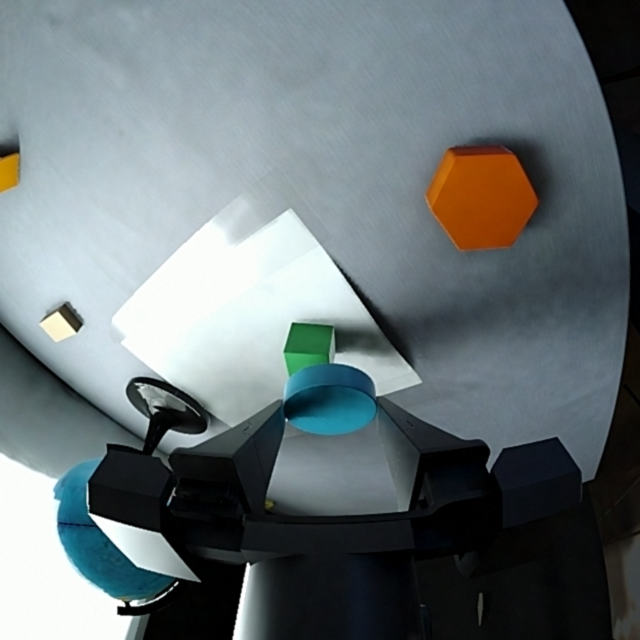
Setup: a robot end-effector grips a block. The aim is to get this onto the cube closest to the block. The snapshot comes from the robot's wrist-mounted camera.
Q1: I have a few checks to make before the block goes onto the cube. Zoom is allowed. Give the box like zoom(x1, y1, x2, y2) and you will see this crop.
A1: zoom(240, 270, 430, 460)
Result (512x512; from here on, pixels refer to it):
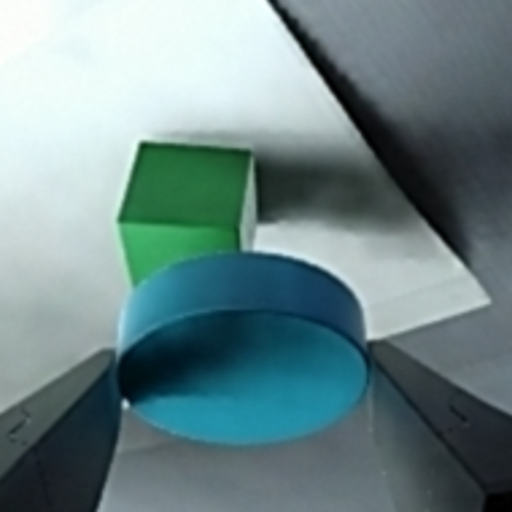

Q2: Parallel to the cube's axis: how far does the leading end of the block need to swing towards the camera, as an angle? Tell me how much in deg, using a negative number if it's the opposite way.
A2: +2

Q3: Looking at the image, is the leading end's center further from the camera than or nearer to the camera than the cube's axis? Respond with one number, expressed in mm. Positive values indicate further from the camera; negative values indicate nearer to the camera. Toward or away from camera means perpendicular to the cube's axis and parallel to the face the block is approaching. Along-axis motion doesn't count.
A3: +0.2

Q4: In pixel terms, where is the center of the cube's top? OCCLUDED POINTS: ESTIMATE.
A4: (182, 266)

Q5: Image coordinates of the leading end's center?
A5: (242, 328)

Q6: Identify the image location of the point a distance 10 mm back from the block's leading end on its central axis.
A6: (242, 367)

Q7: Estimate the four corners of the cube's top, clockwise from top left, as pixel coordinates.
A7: (113, 221), (240, 229), (246, 307), (131, 298)

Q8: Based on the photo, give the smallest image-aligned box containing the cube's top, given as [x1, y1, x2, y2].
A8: [113, 221, 246, 307]

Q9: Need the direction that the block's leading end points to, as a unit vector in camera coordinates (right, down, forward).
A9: [0.02, -0.66, 0.75]

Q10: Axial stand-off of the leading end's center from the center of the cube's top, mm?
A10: 13.4 mm

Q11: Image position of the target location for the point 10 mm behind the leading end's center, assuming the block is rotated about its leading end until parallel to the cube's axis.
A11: (236, 367)

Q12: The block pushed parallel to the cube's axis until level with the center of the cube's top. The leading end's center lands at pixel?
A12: (249, 278)

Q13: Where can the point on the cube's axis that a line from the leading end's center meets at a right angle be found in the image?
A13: (172, 315)
